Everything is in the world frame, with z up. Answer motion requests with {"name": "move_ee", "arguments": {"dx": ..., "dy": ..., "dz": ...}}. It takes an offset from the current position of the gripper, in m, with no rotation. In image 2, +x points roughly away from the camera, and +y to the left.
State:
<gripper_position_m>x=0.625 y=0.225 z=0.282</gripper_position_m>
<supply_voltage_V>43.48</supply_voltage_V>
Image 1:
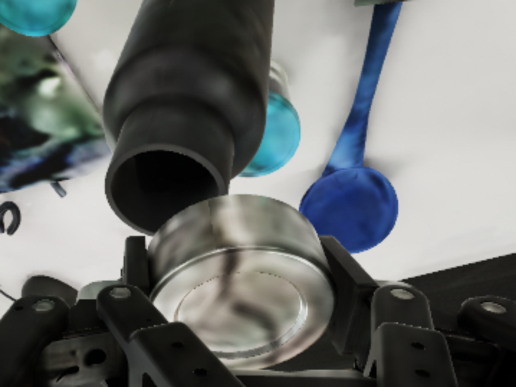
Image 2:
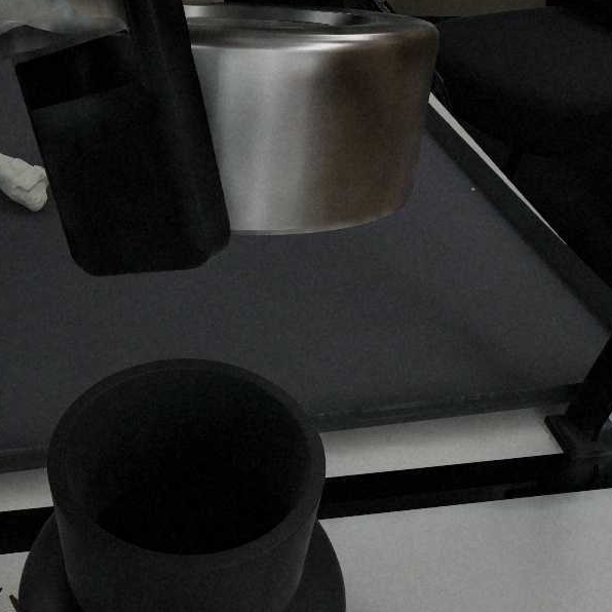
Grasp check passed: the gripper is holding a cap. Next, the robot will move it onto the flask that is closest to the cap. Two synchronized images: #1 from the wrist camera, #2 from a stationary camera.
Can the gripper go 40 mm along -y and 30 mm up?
{"name": "move_ee", "arguments": {"dx": 0.000, "dy": -0.040, "dz": 0.030}}
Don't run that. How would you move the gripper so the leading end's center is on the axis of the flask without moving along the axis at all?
{"name": "move_ee", "arguments": {"dx": -0.026, "dy": 0.008, "dz": 0.000}}
